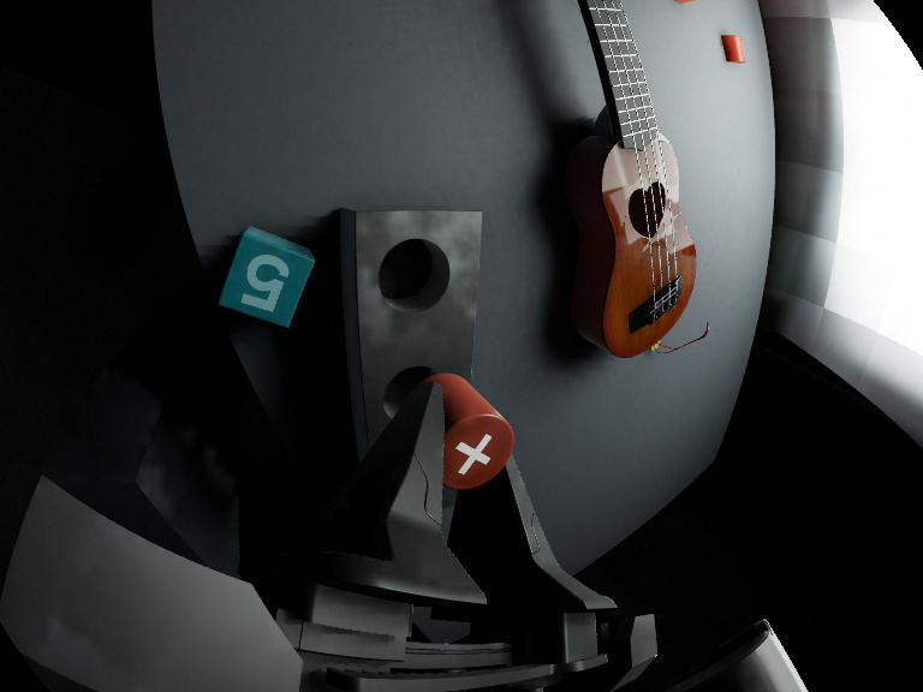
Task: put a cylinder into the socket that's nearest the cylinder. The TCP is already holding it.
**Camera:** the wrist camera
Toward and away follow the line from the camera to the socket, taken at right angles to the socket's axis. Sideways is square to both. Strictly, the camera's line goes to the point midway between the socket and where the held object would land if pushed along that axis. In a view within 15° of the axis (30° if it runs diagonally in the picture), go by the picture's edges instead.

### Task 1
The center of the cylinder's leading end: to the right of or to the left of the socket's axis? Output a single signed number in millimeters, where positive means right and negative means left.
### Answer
5.4

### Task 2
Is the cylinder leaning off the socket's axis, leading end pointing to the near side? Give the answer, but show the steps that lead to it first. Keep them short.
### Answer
If it were straight, the cylinder would be seen about 40° from end-on
It's seen about 36° from end-on
Its tail end leans 40 - 36 = 4° to the near side, so its leading end points to the far side
Final answer: no

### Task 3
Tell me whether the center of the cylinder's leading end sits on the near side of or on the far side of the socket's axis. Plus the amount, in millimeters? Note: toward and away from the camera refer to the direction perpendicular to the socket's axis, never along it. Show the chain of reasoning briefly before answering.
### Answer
Leading end at (439, 407), socket at (415, 396)
Gap along the axis ≈ 24.7 mm
Pushed straight in, it lands at (416, 377)
Its miss has a component of 14.0 px to the near side
Scale that way ≈ 1.86 px/mm
Offset = 14.0 / 1.86 = 7.5 mm
Final answer: near side, 7.5 mm

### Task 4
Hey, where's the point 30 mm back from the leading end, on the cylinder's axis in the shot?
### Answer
(474, 450)

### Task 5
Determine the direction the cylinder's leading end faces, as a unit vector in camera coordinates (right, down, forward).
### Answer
[-0.42, -0.32, 0.85]
